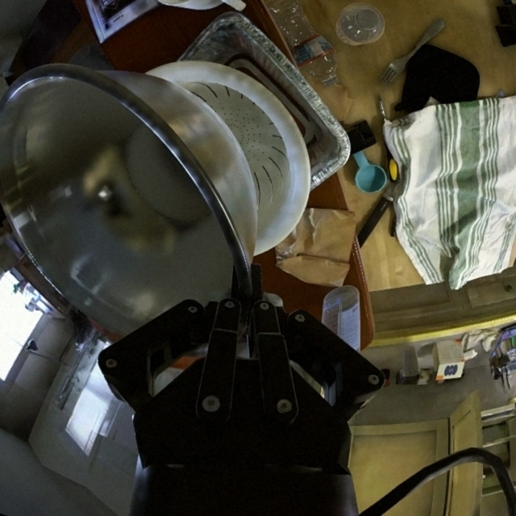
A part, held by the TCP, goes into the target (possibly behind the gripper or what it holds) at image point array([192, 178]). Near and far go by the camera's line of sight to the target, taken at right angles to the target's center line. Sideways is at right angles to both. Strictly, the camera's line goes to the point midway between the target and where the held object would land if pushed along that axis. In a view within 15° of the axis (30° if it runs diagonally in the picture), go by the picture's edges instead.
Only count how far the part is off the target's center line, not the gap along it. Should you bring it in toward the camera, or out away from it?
Out away from it

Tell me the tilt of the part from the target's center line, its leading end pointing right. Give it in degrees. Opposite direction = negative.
4

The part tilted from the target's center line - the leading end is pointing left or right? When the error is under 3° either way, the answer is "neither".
Right
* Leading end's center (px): (171, 171)
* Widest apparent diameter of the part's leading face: 119 px
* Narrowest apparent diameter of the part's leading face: 96 px
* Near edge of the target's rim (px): (272, 107)
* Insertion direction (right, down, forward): [0.22, -0.70, 0.68]
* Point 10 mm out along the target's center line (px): (188, 182)
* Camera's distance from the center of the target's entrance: 30.8 cm
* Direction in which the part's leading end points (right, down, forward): [0.26, -0.65, 0.72]
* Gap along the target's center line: 22 mm
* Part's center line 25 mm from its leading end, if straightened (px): (160, 182)
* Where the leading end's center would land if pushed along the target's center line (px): (181, 162)
